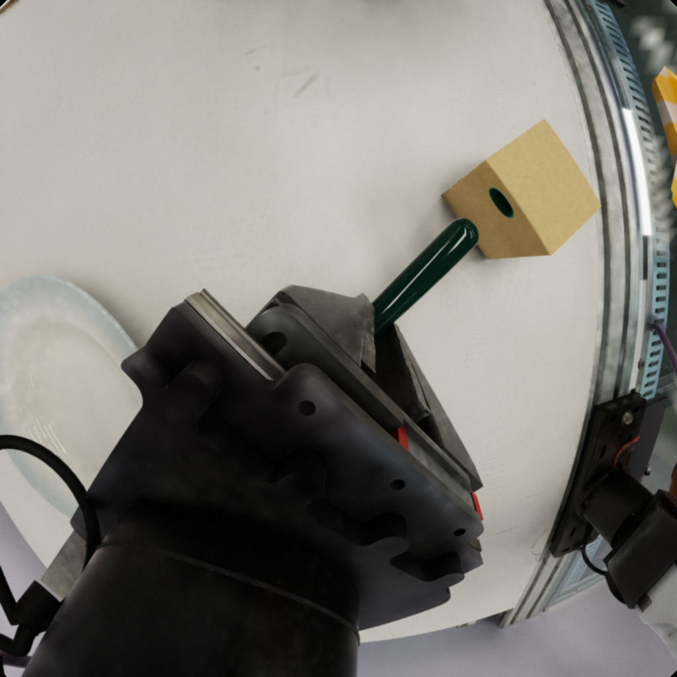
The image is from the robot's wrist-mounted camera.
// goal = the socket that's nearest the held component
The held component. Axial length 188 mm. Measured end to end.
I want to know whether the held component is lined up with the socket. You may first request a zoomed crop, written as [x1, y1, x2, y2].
[370, 130, 580, 340]
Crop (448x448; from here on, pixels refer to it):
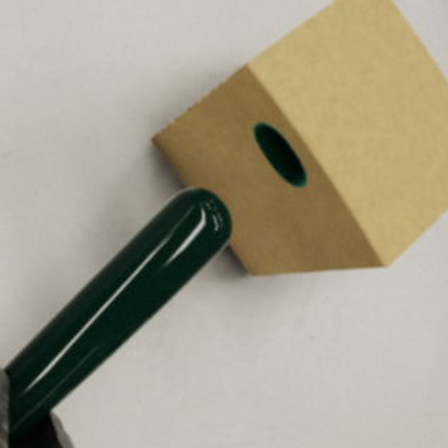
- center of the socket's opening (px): (280, 155)
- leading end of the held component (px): (219, 202)
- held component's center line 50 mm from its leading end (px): (43, 373)
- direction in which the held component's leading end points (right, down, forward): [0.71, -0.69, -0.15]
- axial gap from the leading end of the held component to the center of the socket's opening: 20.0 mm
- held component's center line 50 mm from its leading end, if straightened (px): (28, 356)
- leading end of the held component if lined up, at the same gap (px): (215, 206)
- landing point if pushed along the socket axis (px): (284, 149)

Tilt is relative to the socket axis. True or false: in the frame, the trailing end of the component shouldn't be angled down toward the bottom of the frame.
True

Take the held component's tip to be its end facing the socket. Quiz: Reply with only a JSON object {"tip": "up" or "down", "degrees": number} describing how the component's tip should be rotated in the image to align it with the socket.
{"tip": "down", "degrees": 5.0}

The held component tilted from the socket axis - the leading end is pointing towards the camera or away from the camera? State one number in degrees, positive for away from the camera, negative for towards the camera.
-0.9

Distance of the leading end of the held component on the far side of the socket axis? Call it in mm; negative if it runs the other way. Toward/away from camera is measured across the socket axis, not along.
-3.0

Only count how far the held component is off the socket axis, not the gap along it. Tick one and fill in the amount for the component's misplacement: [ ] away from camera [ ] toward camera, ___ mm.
Toward camera, 3.0 mm
